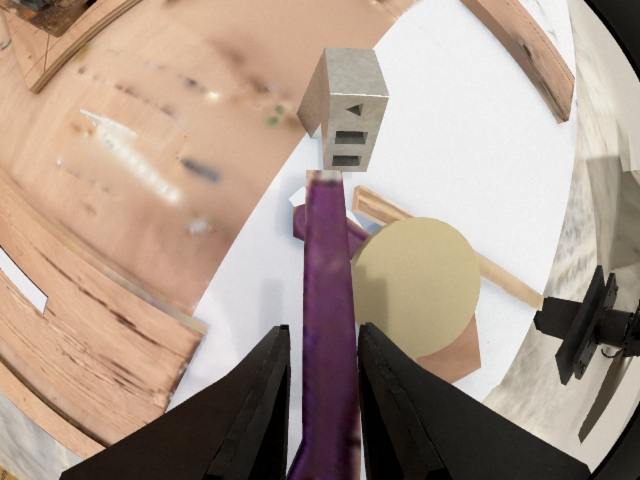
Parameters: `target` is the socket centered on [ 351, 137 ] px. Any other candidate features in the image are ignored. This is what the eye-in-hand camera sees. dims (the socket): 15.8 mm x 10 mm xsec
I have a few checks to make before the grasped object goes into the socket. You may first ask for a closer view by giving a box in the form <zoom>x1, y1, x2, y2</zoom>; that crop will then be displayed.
<zoom>150, 50, 500, 400</zoom>
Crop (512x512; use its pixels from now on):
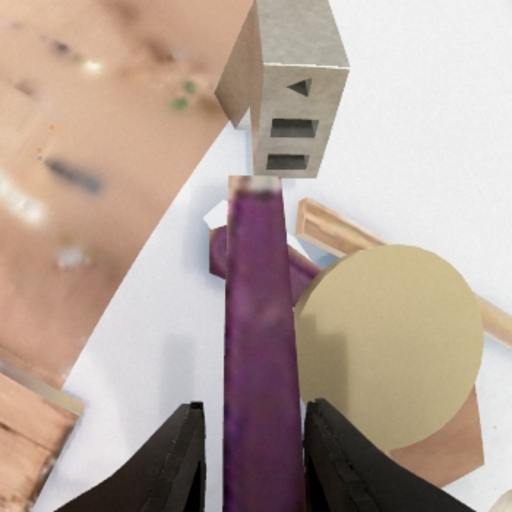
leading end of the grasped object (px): [254, 182]
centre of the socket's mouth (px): [294, 128]
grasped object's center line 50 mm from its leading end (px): [260, 370]
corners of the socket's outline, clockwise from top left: [272, 118], [319, 119], [314, 138], [270, 137]
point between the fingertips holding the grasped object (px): [254, 422]
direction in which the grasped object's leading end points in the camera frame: [-0.02, -0.96, 0.26]
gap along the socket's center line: 3.09 cm
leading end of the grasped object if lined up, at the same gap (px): [304, 205]
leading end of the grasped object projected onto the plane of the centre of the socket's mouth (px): [250, 102]
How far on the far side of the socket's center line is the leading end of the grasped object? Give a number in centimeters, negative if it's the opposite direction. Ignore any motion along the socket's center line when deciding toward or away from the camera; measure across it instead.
-1.47
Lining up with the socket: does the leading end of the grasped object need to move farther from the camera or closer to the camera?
farther
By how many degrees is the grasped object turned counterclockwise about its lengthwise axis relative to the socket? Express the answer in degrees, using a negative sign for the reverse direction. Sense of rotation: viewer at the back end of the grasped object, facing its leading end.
3
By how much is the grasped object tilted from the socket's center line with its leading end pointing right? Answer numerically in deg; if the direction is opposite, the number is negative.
2
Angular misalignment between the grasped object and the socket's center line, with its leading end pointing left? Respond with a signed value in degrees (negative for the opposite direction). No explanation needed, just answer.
-2
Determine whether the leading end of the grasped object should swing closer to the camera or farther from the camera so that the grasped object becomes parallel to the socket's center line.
farther
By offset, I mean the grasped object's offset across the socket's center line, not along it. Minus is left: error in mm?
-13.6 mm
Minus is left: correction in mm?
13.6 mm
